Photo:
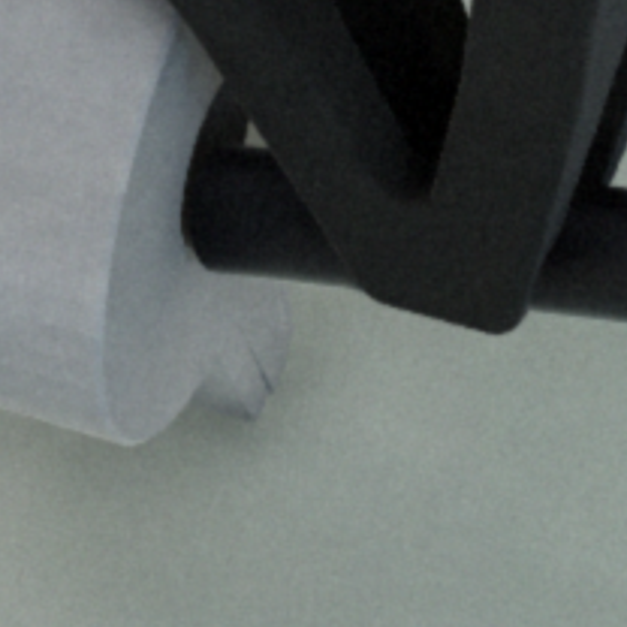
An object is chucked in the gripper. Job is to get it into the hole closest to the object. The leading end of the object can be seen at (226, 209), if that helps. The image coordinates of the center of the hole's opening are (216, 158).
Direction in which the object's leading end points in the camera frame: [-0.83, -0.09, 0.55]
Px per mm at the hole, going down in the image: 11.5
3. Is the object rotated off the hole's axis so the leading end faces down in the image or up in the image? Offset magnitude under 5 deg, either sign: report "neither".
Down
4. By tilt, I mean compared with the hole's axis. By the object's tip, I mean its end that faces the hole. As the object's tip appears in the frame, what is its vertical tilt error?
Tip tilted down
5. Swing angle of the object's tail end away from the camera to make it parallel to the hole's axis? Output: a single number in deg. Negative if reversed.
20
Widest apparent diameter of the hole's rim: 188 px
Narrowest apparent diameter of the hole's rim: 49 px
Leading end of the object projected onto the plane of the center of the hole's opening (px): (201, 201)
